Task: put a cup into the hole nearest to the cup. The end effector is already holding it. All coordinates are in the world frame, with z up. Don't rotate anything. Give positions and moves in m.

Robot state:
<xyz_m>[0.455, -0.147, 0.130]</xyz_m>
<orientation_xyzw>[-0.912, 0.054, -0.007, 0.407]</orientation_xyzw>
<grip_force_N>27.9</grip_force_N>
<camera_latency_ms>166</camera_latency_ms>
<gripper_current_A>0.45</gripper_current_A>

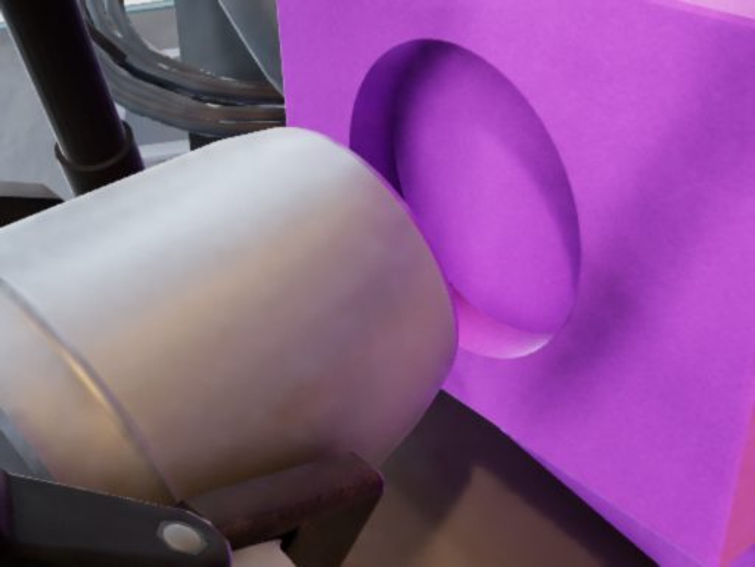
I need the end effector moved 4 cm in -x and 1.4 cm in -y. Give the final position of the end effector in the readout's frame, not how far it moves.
[0.415, -0.161, 0.130]
